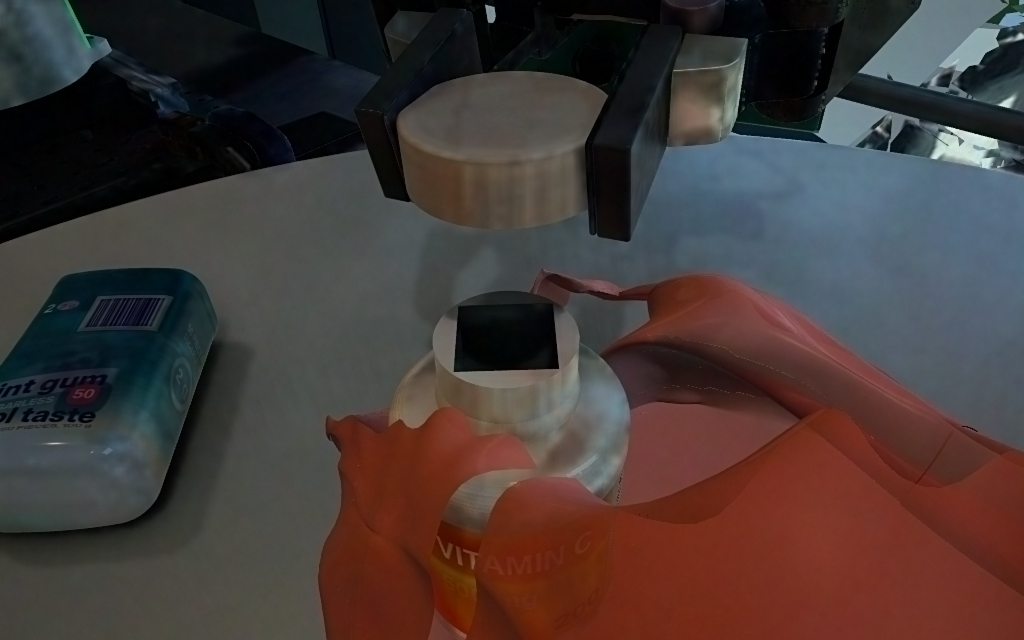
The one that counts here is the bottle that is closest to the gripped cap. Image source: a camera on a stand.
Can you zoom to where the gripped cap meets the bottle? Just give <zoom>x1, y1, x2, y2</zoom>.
<zoom>250, 60, 700, 510</zoom>
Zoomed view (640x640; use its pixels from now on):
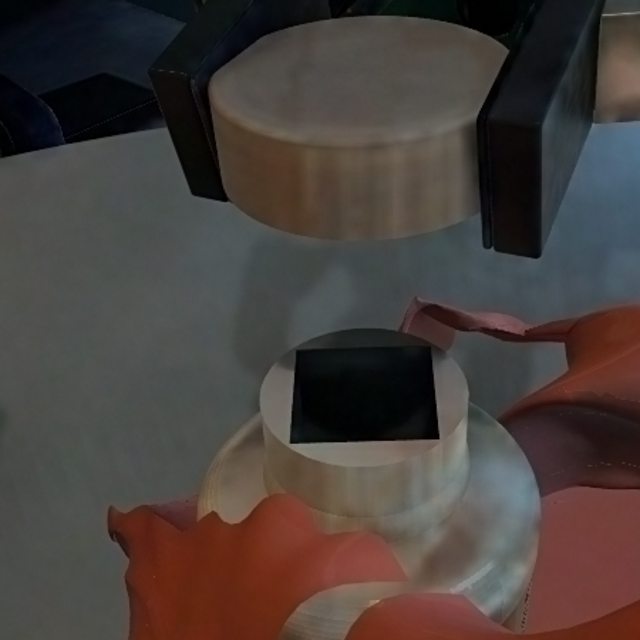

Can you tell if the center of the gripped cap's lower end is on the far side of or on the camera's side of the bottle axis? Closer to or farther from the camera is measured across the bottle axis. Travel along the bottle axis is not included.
far side

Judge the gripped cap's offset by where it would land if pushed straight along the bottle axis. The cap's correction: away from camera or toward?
Toward the camera.
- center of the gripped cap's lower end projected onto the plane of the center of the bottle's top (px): (374, 351)
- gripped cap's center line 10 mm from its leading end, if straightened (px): (366, 91)
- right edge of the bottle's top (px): (469, 387)
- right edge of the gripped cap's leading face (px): (515, 154)
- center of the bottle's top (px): (364, 392)
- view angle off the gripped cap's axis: 63°

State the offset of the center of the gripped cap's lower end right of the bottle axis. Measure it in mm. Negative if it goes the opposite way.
+1.9

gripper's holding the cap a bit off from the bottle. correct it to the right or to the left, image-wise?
to the left
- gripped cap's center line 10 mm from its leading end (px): (364, 91)
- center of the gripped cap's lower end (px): (368, 162)
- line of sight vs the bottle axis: 49°

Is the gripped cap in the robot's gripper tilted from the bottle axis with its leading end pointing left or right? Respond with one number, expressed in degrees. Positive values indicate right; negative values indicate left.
+1

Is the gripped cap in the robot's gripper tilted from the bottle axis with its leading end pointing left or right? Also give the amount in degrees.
right, 1°
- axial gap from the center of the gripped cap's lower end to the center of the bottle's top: 32.5 mm
